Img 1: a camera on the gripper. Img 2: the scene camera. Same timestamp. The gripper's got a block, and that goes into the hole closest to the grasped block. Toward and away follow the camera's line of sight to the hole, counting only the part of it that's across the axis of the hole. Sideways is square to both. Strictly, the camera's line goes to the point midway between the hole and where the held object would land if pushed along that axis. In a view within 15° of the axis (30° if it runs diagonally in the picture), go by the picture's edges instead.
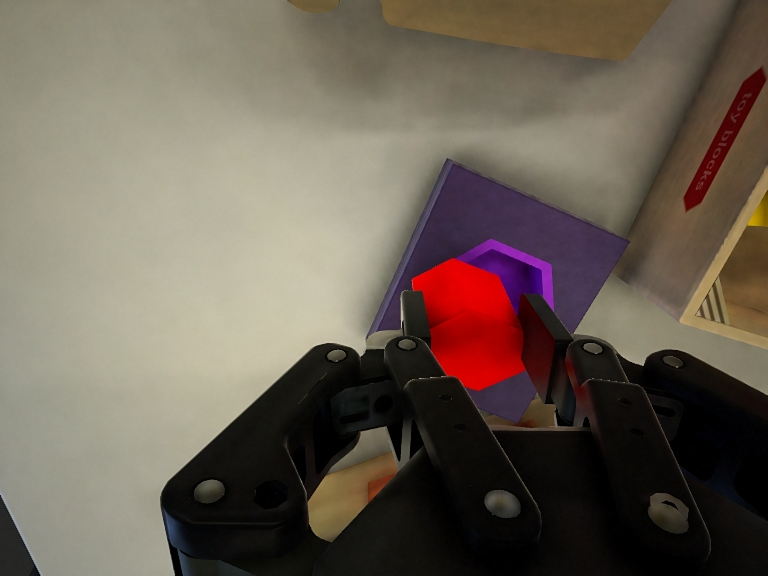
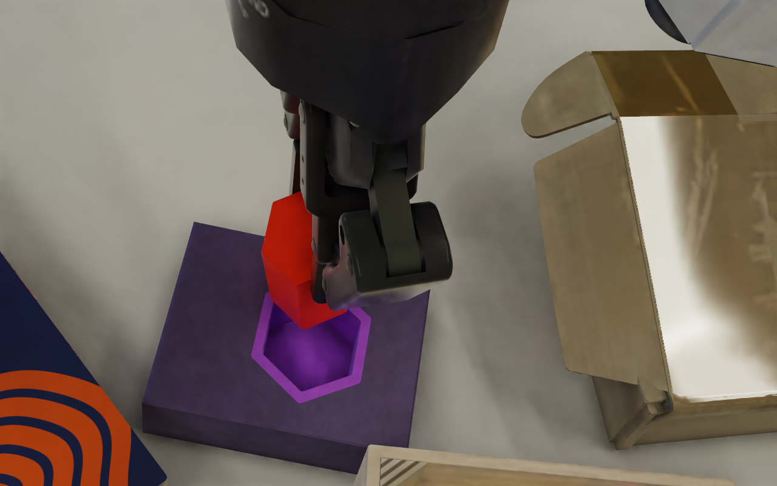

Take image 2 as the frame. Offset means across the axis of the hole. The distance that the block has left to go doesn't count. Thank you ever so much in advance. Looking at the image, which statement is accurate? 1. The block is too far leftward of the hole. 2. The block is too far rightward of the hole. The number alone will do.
1
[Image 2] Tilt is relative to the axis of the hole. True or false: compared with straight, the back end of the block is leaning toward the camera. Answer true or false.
true
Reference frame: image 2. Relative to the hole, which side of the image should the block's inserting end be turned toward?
Left
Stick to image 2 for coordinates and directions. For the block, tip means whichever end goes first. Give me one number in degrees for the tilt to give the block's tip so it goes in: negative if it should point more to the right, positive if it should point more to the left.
+8°
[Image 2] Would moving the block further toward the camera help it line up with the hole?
Yes
